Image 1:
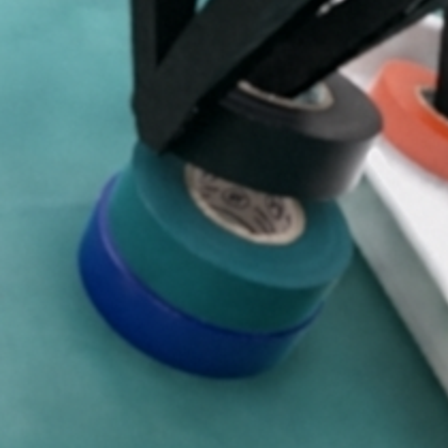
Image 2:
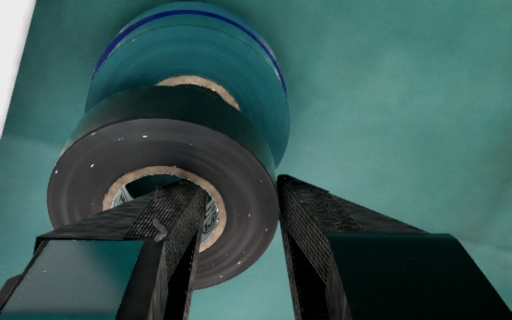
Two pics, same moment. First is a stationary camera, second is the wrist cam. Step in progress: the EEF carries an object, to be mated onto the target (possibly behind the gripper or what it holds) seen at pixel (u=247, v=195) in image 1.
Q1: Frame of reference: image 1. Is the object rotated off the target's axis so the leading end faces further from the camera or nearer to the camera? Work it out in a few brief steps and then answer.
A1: If it were straight, the object would be seen about 62° from end-on
It's seen about 67° from end-on
Its rear end leans 67 - 62 = 5° further from the camera, so its leading end points nearer to the camera
Answer: nearer

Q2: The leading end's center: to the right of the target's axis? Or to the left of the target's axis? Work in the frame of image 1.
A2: left

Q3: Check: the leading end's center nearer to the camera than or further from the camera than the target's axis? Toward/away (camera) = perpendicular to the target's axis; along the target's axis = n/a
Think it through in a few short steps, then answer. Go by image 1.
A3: Image 1: leading end at x=245, y=131, target at x=247, y=195
Image 2: leading end at x=171, y=179, target at x=189, y=128
Let g be the gap along the axis, d the offset away from image 1's camera, and s the offset to the right in image 1
s ≈ -9.7 mm
In image 1 it looks 15.3 mm out along the axis: 0.85 g + 0.53 d + 0.01 s = 15.3
In image 2 it looks -3.5 mm across the axis (right is positive): -0.81 d - 0.58 s = -3.5
Solving: g = 11.1 mm, d = 11.3 mm
Answer: further

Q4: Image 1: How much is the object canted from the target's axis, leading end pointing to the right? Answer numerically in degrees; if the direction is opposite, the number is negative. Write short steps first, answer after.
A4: Leading end at x=245, y=131
10 mm back along its center line: x=258, y=102
If it were straight, that would be at x=262, y=105
The difference has a component of 4.5 px to the left
At about 3.53 px/mm, that's 4.5 / 3.53 = 1.3 mm
Its rear end leans asin(1.3 / 10) = 7° that way, so its leading end points to the right
Answer: 7

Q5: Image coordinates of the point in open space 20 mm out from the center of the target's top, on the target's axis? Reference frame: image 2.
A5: x=185, y=153

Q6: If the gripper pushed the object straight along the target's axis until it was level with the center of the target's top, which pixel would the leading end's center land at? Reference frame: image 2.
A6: x=173, y=164

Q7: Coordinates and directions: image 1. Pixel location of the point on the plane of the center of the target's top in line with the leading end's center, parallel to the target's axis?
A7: x=228, y=160
